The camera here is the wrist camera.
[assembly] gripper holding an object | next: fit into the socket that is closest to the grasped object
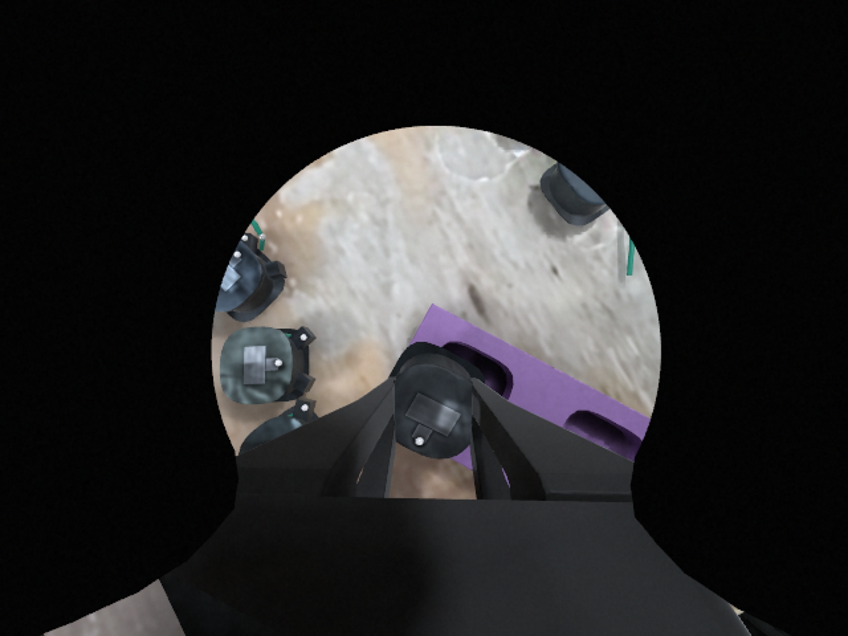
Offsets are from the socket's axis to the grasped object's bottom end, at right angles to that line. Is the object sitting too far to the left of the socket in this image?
Yes
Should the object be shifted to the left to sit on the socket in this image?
No
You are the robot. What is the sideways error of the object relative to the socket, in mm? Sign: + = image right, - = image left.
-14.1 mm
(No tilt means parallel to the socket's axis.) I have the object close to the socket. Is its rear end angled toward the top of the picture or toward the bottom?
Bottom
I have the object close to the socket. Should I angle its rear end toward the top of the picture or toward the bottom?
Top
